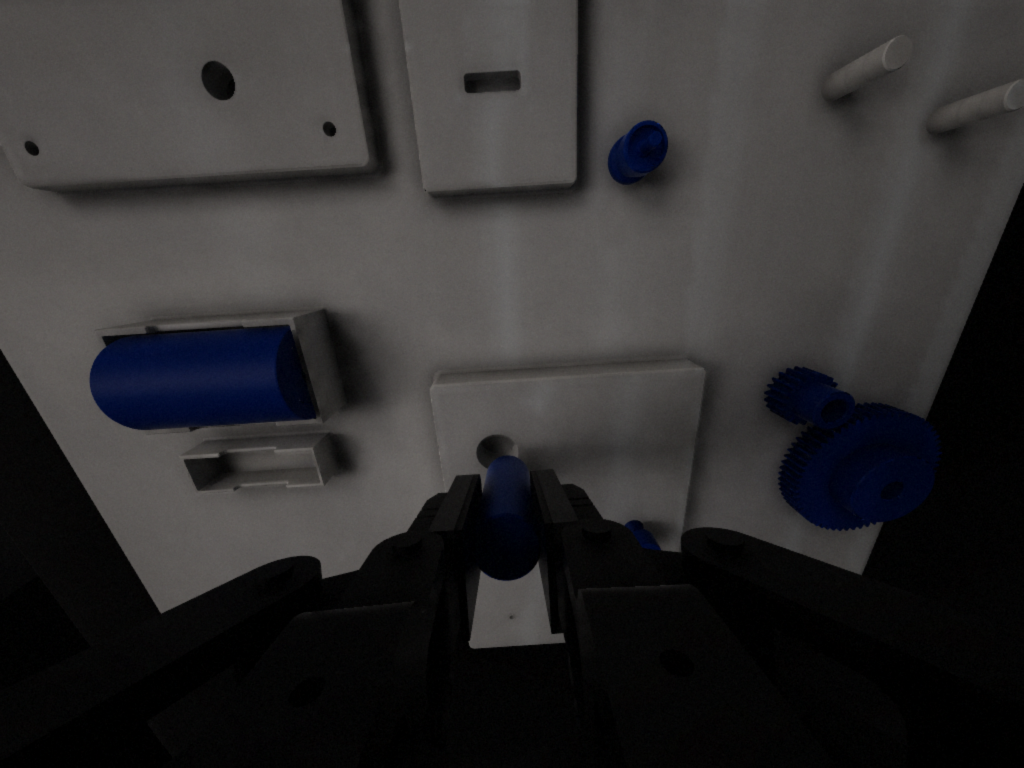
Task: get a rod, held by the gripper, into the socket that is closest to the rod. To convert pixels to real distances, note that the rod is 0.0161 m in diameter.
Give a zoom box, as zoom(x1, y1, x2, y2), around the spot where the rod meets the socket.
zoom(380, 380, 670, 670)
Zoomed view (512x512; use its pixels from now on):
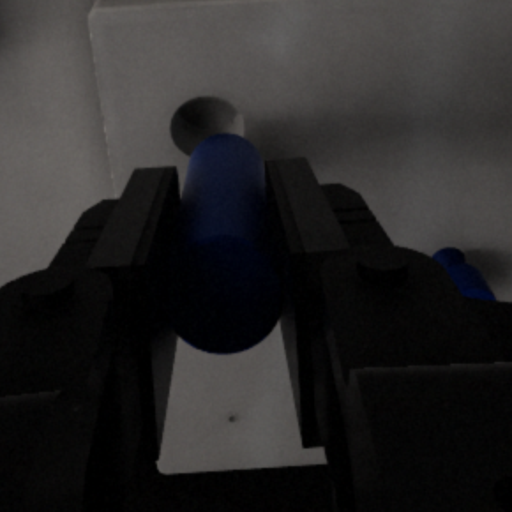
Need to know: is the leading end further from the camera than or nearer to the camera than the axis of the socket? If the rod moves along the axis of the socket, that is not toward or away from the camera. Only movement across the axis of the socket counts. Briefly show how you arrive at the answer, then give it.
Leading end at (225, 169), socket at (207, 129)
Gap along the axis ≈ 11.9 mm
Pushed straight in, it lands at (225, 138)
Its miss has a component of 9.2 px further from the camera
Scale that way ≈ 3.74 px/mm
Offset = 9.2 / 3.74 = 2.5 mm
So: Further
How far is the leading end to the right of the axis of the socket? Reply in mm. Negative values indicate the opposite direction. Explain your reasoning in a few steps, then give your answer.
Leading end at (225, 169), socket at (207, 129)
Gap along the axis ≈ 11.9 mm
Pushed straight in, it lands at (225, 138)
Its miss has a component of 17.9 px to the right
Scale that way ≈ 4.33 px/mm
Offset = 17.9 / 4.33 = 4.1 mm
So: +4.1
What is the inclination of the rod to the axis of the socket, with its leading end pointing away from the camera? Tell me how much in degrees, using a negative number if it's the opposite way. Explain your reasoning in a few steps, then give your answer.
If it were straight, the rod would be seen about 36° from end-on
It's seen about 19° from end-on
Its back end leans 36 - 19 = 17° nearer to the camera, so its leading end points further from the camera
So: +17
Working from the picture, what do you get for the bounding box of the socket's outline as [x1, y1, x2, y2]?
[170, 96, 243, 160]
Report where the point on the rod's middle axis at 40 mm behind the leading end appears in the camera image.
(223, 262)
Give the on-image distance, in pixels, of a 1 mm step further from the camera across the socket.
3.8
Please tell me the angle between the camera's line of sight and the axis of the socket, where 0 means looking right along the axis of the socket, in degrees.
32 degrees
